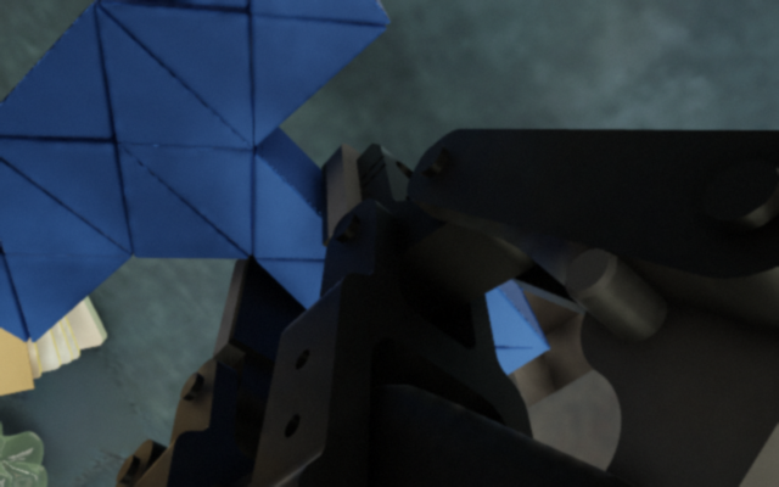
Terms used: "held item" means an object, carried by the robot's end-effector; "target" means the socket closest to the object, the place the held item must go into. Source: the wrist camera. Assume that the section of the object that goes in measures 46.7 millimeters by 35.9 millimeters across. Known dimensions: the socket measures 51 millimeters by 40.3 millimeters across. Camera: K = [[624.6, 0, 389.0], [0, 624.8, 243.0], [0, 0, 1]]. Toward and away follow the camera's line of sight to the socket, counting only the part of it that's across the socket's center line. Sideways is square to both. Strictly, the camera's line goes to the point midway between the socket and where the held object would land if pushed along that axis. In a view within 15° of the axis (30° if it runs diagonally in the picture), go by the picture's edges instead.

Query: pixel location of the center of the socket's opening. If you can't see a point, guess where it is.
[556, 316]

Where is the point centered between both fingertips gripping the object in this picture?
[324, 239]

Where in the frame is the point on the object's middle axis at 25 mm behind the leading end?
[423, 271]

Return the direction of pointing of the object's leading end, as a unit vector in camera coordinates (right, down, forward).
[0.64, 0.60, 0.48]

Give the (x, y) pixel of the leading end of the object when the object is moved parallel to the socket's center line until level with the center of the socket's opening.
[543, 380]

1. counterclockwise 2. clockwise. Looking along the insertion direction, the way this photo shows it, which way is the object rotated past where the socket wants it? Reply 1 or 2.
1

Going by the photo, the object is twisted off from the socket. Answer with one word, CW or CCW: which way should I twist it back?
CW

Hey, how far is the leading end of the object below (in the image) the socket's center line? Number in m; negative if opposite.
+0.0174

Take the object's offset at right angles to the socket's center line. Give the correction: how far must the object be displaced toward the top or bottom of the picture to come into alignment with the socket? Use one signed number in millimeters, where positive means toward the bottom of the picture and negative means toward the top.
-17.4 mm

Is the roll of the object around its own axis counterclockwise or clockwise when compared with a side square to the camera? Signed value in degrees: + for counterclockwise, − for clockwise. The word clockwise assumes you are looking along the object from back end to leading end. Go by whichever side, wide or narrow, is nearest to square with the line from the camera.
-18

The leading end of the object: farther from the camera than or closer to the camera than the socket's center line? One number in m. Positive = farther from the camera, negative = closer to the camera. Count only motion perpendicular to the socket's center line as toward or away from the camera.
-0.0149

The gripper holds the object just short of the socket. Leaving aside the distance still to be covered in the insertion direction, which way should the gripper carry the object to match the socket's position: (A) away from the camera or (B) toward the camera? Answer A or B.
A

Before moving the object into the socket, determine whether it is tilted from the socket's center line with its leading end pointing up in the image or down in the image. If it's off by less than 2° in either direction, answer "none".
none

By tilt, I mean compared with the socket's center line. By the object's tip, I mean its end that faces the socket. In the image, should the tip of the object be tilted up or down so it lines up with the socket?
up
